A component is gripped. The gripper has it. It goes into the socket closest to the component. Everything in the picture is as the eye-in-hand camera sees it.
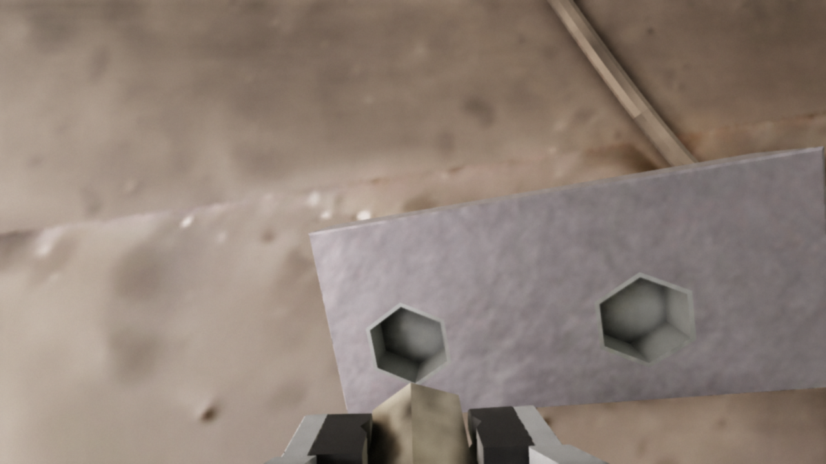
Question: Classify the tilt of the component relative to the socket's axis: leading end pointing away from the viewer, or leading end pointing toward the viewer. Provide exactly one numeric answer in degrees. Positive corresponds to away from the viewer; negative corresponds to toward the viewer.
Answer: -8

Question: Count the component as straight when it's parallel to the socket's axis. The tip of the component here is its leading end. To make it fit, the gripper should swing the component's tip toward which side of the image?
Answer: Right

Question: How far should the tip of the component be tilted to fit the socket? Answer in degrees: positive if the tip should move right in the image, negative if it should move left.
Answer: +12°

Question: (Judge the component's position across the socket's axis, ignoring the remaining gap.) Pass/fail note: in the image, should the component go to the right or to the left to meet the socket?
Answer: To the left
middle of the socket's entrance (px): [408, 345]
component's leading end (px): [420, 421]
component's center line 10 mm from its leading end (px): [422, 460]
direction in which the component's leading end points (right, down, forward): [-0.03, -0.31, 0.95]
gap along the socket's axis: 36 mm
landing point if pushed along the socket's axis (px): [433, 350]
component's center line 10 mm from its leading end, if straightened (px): [414, 453]
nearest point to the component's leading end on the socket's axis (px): [384, 413]
